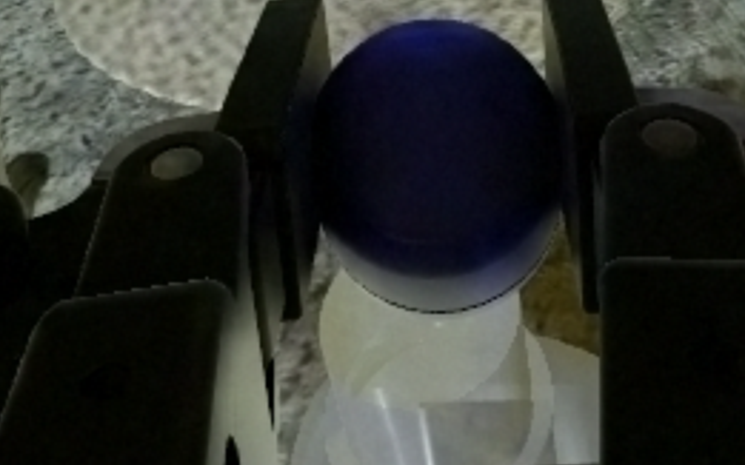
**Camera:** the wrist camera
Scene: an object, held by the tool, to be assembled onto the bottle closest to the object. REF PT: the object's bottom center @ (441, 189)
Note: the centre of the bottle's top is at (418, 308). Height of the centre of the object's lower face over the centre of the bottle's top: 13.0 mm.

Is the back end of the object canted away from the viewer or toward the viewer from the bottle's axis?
Toward

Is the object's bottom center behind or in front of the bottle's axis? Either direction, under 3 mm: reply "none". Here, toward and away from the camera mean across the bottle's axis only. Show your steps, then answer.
Bottom at (441, 189), bottle at (418, 308)
Gap along the axis ≈ 13.0 mm
Pushed straight on, it lands at (453, 259)
Its miss has a component of 40.3 px away from the viewer
Scale that way ≈ 6.51 px/mm
Offset = 40.3 / 6.51 = 6.2 mm
=> Behind
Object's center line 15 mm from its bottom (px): (433, 144)
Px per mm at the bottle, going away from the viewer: 6.8
